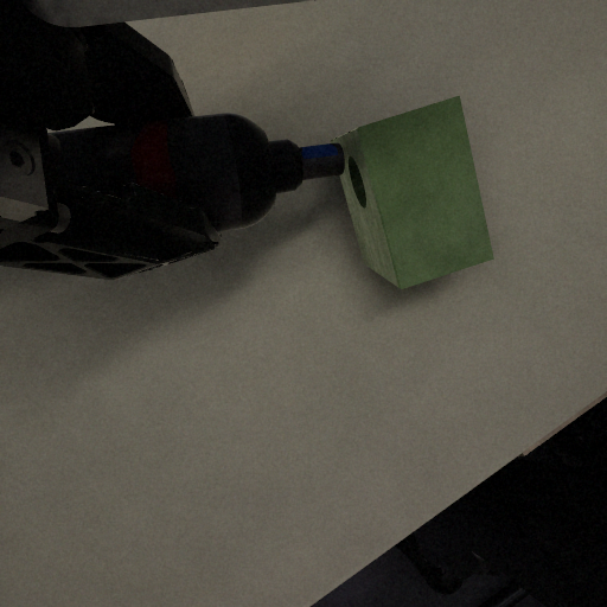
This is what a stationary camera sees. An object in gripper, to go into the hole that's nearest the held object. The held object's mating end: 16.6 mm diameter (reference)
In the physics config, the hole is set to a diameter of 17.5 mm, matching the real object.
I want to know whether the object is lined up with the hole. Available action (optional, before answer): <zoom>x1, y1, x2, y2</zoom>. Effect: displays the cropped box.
<zoom>150, 50, 370, 270</zoom>
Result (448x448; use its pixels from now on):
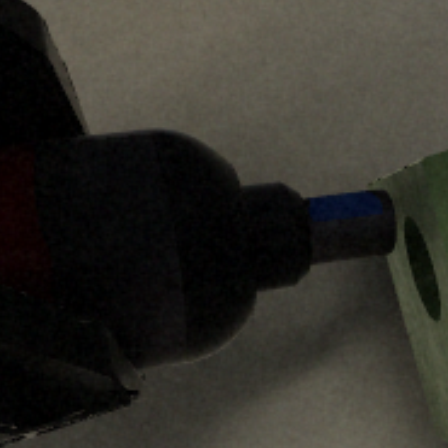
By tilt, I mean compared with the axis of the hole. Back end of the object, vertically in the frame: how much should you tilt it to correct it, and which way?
9°, down
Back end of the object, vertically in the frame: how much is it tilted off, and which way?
9°, up
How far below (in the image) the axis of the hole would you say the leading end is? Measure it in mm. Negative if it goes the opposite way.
-8.9
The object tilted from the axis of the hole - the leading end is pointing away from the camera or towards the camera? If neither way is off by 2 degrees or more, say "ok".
away
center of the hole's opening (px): [422, 269]
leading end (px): [387, 221]
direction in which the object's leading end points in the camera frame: [0.96, -0.18, 0.20]
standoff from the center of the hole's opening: 3.1 mm
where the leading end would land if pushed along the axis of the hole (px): [405, 215]
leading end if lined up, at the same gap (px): [403, 275]
